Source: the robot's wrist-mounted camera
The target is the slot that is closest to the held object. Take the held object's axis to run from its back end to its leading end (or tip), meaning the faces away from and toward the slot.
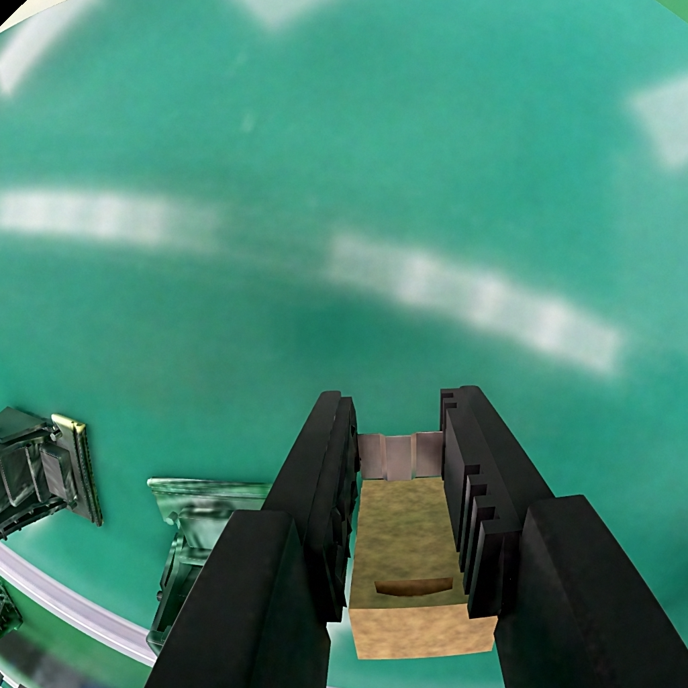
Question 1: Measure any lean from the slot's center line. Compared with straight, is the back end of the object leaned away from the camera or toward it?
Toward the camera
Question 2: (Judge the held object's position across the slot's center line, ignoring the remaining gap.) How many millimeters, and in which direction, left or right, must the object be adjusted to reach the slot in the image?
1.9 mm, right
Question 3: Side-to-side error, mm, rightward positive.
-1.9 mm
